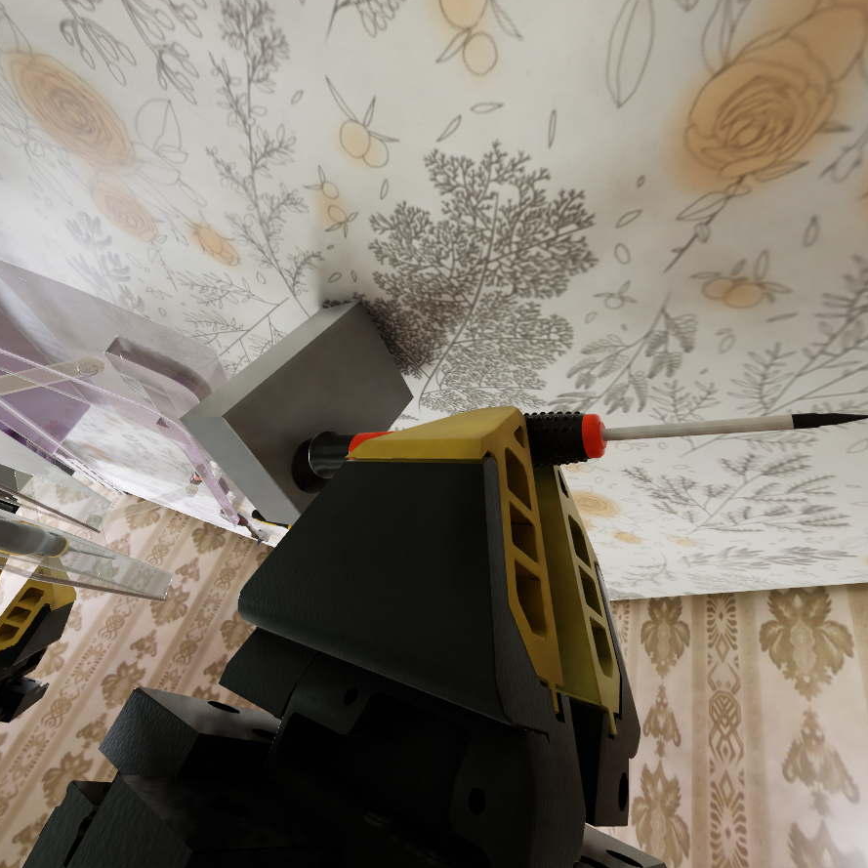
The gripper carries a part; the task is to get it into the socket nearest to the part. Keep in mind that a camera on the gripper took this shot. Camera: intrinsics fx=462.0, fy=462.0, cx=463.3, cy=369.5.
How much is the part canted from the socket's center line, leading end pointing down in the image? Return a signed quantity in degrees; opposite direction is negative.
4

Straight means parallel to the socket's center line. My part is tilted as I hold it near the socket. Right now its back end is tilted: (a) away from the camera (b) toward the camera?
a

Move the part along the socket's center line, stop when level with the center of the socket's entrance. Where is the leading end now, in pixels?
(308, 454)

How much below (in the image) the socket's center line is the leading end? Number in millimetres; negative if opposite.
-4

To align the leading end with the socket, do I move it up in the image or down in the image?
down

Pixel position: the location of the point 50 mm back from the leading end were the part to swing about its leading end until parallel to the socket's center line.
(441, 458)

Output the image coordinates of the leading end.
(324, 454)

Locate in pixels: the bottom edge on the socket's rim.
(312, 493)

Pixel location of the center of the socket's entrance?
(315, 465)

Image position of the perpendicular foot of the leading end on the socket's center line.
(330, 466)

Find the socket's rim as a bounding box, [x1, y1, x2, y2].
[291, 437, 336, 493]

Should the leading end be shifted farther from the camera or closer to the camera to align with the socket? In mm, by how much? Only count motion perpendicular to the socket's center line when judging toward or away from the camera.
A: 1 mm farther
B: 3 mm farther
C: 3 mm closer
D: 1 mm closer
B

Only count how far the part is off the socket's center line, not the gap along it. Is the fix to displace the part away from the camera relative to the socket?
Yes

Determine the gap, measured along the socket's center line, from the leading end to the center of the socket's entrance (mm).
8 mm

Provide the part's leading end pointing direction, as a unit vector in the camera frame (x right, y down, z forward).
[-0.85, 0.14, 0.50]

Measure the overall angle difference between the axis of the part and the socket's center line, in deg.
5°
